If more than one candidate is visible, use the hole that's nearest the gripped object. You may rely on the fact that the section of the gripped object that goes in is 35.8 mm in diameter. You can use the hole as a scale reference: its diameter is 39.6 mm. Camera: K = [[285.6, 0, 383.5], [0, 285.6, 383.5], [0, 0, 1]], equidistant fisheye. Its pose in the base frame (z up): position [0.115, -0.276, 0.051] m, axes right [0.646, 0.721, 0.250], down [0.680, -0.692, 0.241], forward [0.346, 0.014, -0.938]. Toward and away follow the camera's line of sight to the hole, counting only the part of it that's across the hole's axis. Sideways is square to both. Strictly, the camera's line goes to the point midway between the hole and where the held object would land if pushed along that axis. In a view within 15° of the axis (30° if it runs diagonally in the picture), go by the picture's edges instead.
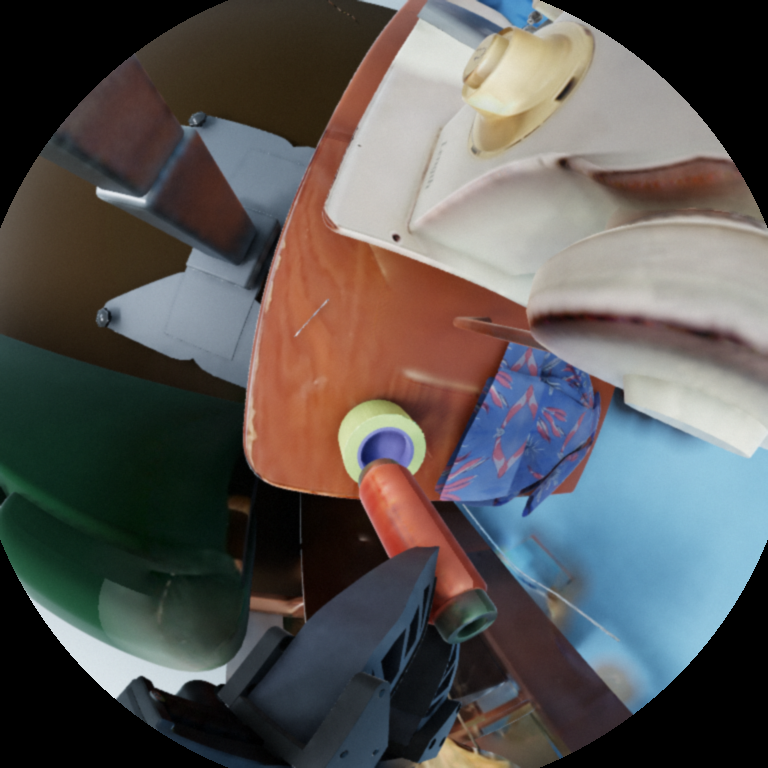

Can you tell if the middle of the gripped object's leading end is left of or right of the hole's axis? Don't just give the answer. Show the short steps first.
Leading end at [381, 479], hole at [386, 454]
Gap along the axis ≈ 29.7 mm
Pushed straight in, it lands at [371, 458]
Its miss has a component of 14.6 px left
Scale that way ≈ 1.33 px/mm
Offset = 14.6 / 1.33 = 11.0 mm
So: left

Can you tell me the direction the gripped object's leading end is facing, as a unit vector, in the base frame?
[-0.02, -0.06, -1.00]

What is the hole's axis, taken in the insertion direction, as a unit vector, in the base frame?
[0.00, 0.00, -1.00]

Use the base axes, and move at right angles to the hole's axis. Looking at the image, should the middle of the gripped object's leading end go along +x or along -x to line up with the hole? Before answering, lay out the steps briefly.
Move right ≈ 11.0 mm, along [0.33, 0.94, 0.00]
Move farther from the camera ≈ 2.8 mm, along [0.94, -0.33, 0.00]
x: 11.0 × 0.33 + 2.8 × 0.94 = 6.3 mm
So: +x

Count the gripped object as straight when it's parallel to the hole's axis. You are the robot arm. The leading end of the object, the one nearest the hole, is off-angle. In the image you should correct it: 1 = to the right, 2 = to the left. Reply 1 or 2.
1

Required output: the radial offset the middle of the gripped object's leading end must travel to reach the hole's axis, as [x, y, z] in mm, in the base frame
[6.2, 9.4, 0.0]
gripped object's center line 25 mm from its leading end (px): [394, 500]
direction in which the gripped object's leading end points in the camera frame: [-0.31, -0.21, 0.93]
